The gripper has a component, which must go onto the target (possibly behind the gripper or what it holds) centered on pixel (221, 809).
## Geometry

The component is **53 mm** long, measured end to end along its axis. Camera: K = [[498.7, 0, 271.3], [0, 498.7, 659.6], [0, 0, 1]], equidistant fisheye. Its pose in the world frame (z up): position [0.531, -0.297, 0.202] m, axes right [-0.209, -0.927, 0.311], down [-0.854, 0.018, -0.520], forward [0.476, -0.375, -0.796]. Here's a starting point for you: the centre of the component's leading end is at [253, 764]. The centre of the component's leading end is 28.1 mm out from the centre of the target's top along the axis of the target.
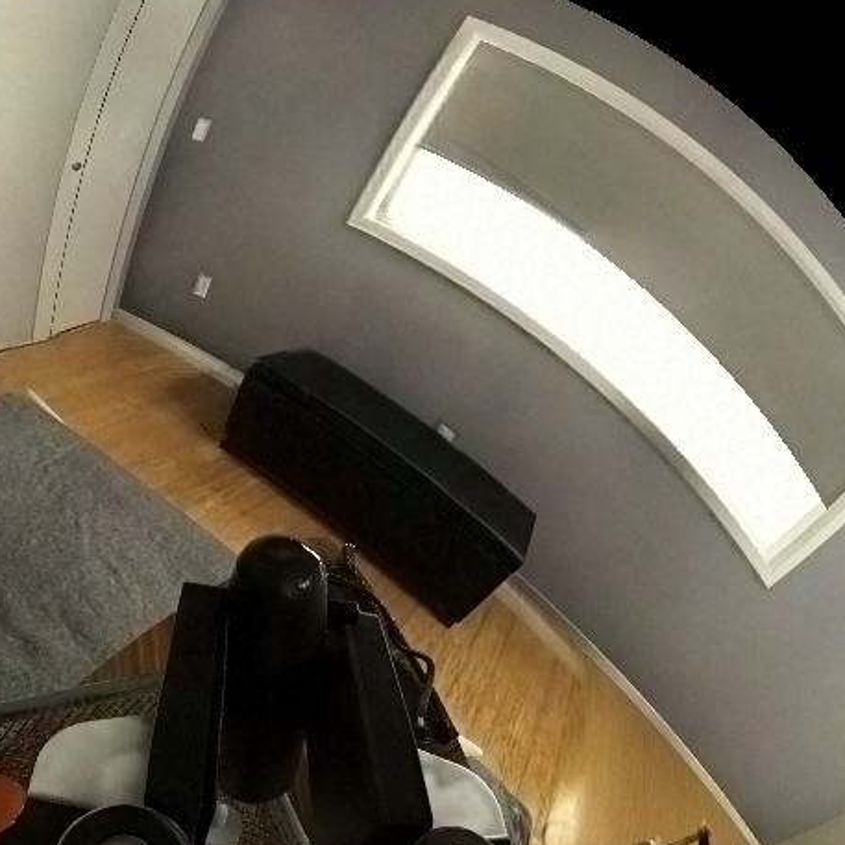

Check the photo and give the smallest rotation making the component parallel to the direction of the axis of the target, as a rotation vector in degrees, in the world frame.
[9, -13, 0]

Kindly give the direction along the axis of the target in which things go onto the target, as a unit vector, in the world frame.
[0.00, 0.00, -1.00]

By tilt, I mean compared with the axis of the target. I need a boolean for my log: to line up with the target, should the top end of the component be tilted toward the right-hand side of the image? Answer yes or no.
yes

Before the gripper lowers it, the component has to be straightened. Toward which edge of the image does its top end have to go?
Right

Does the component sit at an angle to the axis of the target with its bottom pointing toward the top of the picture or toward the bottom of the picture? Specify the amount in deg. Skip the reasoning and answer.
down, 10°

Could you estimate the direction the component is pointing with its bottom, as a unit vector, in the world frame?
[-0.22, -0.16, -0.96]

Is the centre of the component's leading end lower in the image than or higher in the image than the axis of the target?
higher

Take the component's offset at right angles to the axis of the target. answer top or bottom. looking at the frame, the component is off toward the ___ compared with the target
top

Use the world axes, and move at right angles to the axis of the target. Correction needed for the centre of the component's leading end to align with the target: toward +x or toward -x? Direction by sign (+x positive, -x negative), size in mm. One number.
-2
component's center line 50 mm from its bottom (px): [282, 564]
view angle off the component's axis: 32°
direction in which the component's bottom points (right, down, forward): [-0.11, 0.68, 0.72]
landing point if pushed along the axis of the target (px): [222, 801]
